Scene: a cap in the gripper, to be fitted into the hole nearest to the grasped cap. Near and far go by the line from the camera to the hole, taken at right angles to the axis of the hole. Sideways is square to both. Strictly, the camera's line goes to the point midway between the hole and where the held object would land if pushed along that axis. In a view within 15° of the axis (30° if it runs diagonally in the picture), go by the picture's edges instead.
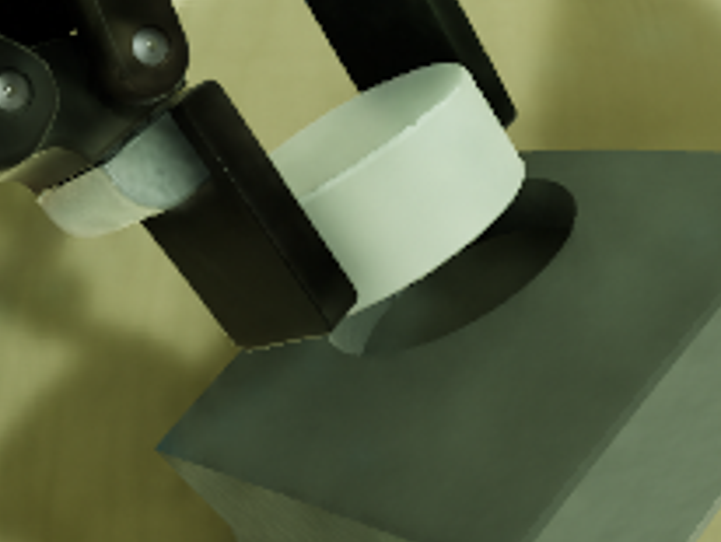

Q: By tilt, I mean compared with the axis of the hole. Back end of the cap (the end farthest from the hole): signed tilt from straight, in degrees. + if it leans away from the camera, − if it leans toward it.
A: 5°
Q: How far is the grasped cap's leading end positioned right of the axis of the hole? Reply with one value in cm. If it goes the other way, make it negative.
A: -0.47
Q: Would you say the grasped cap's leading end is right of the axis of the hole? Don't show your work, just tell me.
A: No
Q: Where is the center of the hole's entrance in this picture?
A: (446,259)
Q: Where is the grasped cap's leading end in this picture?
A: (394,235)
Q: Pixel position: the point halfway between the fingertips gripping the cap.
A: (390,232)
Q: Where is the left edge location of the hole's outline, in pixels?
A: (327,335)
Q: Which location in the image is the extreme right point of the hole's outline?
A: (567,189)
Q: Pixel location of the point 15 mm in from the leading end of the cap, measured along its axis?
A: (342,159)
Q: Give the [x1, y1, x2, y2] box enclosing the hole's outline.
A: [326, 178, 575, 355]
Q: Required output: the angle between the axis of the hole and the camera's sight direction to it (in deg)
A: 64 deg
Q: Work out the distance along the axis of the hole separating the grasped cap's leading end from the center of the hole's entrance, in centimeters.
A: 1.07 cm
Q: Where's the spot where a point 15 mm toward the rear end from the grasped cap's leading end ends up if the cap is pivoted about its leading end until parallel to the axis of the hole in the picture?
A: (344,160)
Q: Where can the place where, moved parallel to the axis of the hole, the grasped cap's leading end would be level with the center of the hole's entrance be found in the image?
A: (427,286)
